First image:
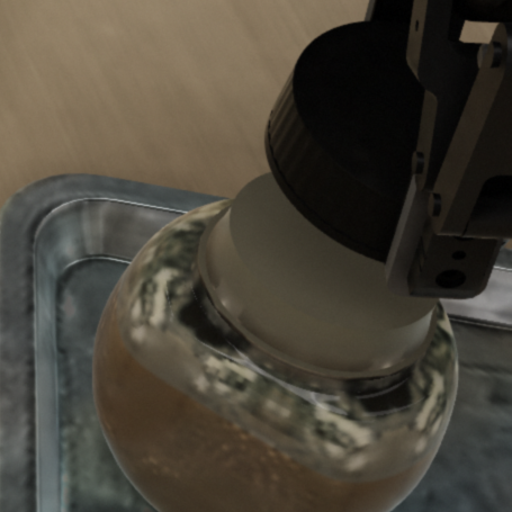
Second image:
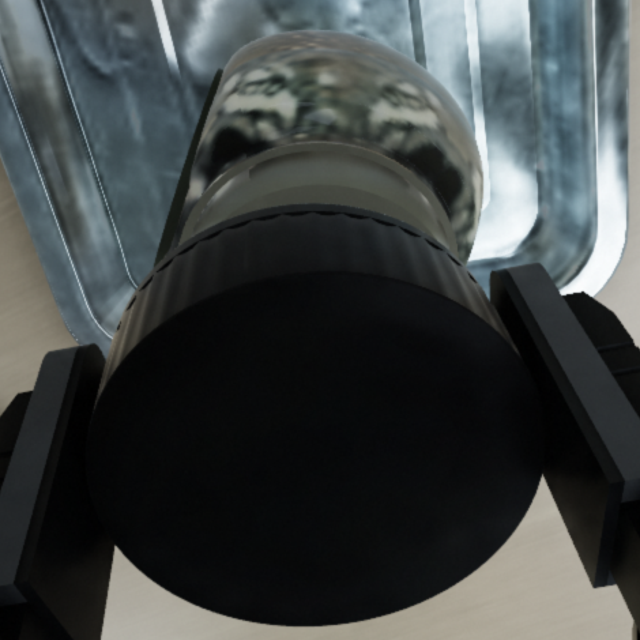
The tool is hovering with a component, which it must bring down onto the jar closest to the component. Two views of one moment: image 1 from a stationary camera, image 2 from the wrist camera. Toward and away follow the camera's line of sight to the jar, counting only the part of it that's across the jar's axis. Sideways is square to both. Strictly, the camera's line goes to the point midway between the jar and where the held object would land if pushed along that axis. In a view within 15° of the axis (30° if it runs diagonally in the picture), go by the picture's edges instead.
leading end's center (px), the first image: (391, 169)
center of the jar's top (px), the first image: (336, 246)
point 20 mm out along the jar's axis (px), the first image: (366, 190)
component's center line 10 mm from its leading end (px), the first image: (408, 141)
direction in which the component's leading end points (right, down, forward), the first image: [-0.16, 0.64, 0.75]
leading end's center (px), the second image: (307, 380)
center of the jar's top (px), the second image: (319, 310)
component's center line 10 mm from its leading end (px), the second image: (311, 423)
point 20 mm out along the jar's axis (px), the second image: (322, 374)
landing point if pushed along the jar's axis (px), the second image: (306, 294)
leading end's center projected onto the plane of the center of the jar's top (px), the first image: (351, 243)
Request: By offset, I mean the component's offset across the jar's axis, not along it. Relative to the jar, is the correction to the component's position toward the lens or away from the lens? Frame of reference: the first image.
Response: Toward the lens
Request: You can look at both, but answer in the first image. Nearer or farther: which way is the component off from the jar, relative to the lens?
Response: Farther
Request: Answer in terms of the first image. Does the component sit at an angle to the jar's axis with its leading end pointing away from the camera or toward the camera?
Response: away
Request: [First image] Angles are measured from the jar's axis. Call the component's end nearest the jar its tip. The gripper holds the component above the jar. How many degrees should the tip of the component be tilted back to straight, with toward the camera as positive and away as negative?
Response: +3°
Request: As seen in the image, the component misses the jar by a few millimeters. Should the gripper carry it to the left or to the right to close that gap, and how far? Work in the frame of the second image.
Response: To the right, 3 mm
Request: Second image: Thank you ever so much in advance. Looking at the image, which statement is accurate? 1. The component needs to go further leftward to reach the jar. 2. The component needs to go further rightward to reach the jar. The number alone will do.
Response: 2
